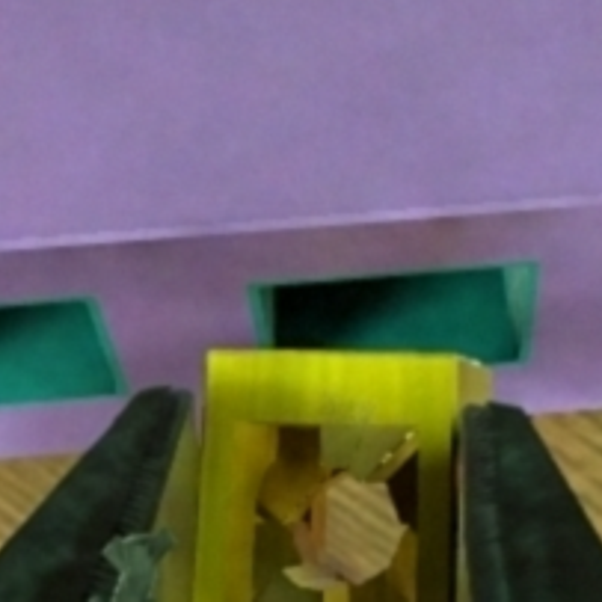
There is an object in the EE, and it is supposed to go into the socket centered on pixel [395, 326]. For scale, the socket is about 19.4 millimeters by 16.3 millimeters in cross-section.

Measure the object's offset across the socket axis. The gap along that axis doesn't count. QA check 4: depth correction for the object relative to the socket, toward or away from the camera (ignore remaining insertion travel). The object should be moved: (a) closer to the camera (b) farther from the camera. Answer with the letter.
b

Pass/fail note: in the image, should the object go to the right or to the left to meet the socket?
To the right

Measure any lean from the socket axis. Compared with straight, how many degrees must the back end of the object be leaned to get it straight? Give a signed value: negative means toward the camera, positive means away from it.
-20.5°

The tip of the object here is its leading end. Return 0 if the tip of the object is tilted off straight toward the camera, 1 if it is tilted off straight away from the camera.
0

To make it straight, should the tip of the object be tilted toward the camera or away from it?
The tip should be tilted 20.5° away from the camera.

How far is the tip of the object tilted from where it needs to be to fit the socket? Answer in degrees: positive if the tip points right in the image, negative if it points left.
+6.1°
